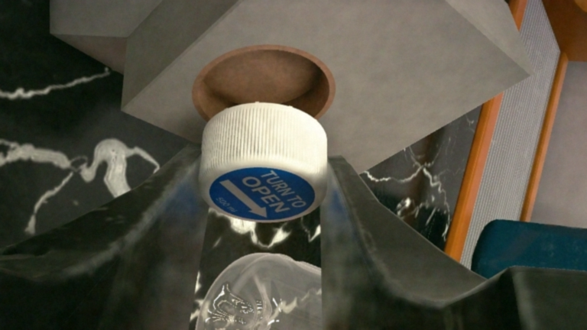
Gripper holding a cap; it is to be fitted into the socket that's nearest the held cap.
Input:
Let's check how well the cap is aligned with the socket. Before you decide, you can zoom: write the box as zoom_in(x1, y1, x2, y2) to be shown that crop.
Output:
zoom_in(150, 0, 410, 260)
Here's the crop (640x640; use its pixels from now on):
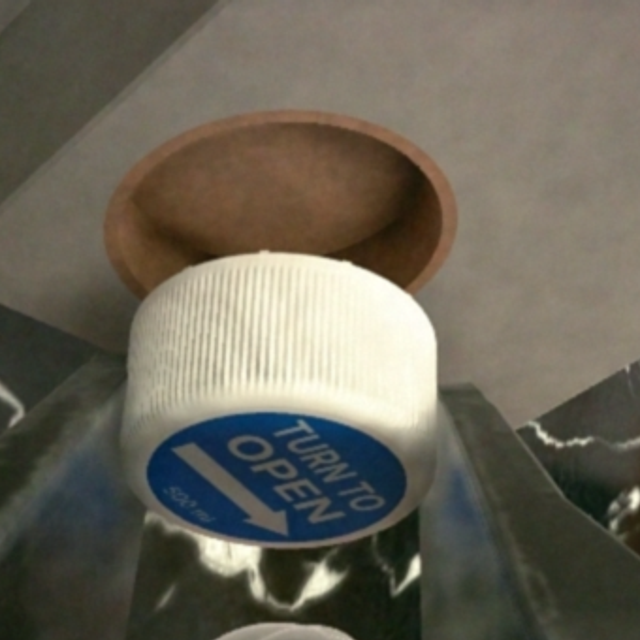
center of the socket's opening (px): x=282, y=235
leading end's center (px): x=283, y=345
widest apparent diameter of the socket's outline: 323 px
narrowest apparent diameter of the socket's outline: 209 px
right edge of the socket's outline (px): x=442, y=225
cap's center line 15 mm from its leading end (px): x=277, y=475
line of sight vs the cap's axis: 55 deg
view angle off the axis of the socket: 50 deg
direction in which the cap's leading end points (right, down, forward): [0.02, -0.84, 0.54]
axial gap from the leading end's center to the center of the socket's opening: 6 mm
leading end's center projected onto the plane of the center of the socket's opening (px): x=280, y=294

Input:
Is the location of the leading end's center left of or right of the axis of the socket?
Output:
left

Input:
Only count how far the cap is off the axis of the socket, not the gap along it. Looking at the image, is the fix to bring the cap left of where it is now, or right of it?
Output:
The fix is to bring it right.

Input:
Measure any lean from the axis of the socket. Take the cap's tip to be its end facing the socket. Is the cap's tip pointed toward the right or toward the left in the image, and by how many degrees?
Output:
Toward the right, 6°

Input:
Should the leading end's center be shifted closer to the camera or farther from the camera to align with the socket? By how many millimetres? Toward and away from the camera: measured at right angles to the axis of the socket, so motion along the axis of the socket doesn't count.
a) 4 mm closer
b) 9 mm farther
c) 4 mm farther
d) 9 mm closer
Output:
d

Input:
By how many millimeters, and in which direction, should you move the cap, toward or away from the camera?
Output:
9 mm toward the camera
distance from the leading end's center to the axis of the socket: 9 mm
